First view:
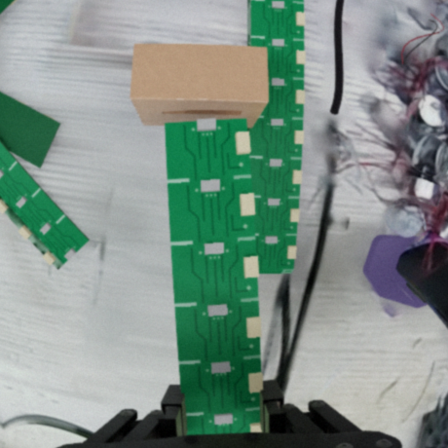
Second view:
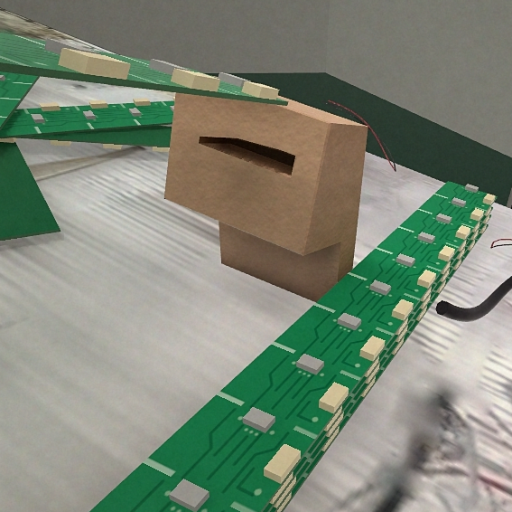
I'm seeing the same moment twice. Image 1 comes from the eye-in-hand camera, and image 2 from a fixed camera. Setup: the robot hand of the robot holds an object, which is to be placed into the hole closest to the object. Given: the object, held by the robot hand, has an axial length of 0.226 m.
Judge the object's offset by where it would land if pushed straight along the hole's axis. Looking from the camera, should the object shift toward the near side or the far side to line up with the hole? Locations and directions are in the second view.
Far side

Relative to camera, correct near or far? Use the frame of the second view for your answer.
Far

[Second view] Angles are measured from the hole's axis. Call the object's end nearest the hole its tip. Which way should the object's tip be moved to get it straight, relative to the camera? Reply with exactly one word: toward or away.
toward

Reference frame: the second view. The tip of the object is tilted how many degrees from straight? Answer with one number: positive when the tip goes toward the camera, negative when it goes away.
-5°

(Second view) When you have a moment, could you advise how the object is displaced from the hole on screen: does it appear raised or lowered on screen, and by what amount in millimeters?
Raised, 18 mm
